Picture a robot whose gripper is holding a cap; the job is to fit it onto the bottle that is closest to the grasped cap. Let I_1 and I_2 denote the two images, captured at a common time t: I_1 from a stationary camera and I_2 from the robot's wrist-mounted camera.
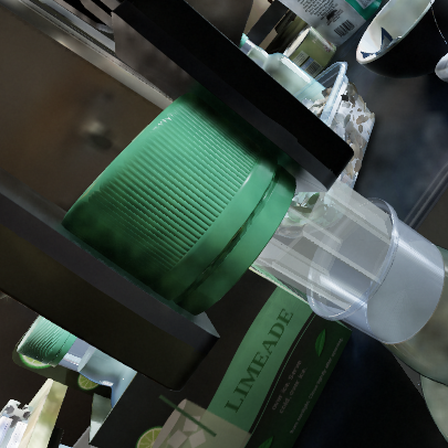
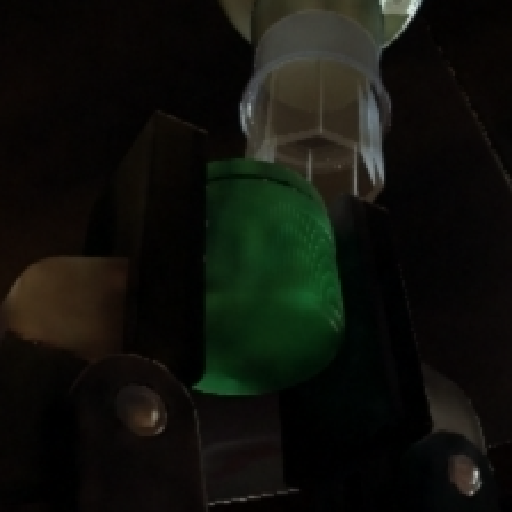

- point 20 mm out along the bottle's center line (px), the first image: (192, 154)

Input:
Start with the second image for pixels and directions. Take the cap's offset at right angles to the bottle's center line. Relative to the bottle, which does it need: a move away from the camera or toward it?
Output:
toward

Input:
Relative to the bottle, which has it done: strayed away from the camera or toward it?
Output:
away
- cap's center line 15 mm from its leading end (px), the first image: (162, 180)
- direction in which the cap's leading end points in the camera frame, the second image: [-0.06, -0.59, 0.81]
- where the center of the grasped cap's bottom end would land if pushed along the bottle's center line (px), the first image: (279, 262)
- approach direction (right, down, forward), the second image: [0.08, -0.59, 0.80]
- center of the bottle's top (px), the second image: (313, 182)
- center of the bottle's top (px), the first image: (288, 215)
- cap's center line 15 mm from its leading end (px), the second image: (242, 309)
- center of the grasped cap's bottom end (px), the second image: (238, 223)
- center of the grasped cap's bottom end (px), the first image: (242, 240)

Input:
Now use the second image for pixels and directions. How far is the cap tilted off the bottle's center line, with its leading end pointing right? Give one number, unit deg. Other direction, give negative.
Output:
-8

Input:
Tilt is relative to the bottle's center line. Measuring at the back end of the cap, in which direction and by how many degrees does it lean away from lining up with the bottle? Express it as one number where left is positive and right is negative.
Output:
-8°
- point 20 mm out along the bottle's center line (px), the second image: (309, 291)
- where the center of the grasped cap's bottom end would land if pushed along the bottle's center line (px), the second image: (242, 187)

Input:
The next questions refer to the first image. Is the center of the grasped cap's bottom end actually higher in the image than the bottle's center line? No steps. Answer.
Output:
no

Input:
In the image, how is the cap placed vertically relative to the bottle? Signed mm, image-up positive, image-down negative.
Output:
-7 mm
